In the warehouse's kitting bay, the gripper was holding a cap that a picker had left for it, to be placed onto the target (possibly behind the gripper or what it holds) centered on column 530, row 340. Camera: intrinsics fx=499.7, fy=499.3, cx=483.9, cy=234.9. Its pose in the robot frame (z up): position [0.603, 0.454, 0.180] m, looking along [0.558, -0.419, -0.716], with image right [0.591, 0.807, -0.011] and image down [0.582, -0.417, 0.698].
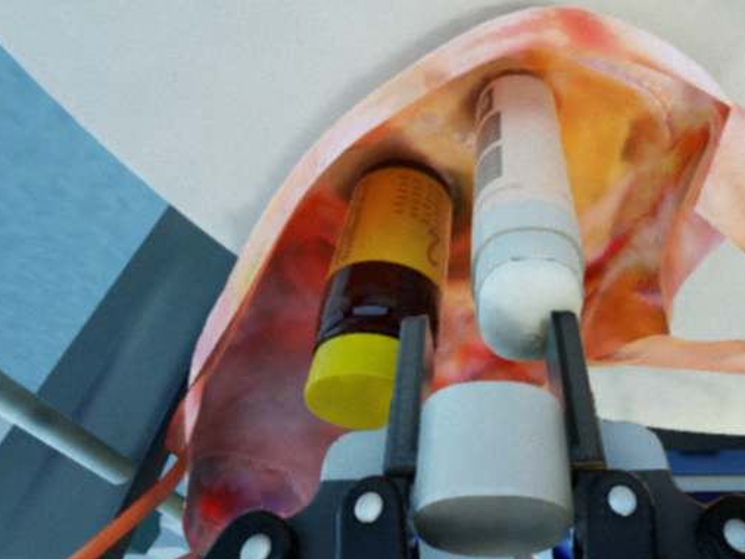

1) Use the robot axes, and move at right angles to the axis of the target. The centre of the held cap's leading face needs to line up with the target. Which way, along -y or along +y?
+y

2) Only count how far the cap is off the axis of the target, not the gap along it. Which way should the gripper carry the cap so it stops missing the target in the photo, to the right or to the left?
It should carry it to the right.

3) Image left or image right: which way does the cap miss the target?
Image left

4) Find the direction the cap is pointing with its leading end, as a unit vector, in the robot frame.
[-0.02, 0.01, -1.00]

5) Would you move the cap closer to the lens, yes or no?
Yes

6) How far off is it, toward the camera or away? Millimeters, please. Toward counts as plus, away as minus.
-1.8 mm

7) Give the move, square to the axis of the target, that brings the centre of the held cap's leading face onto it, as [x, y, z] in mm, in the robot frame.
[3.8, 9.2, 0.0]
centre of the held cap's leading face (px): [492, 428]
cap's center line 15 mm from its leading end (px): [492, 500]
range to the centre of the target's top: 13.0 cm
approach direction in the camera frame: [0.01, -0.70, 0.72]
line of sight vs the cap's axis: 67 deg
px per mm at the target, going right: 3.9
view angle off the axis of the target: 56 deg

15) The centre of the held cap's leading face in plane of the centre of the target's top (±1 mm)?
no
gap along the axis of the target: 22.1 mm
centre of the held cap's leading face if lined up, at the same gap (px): [535, 424]
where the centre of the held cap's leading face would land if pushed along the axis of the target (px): [492, 345]
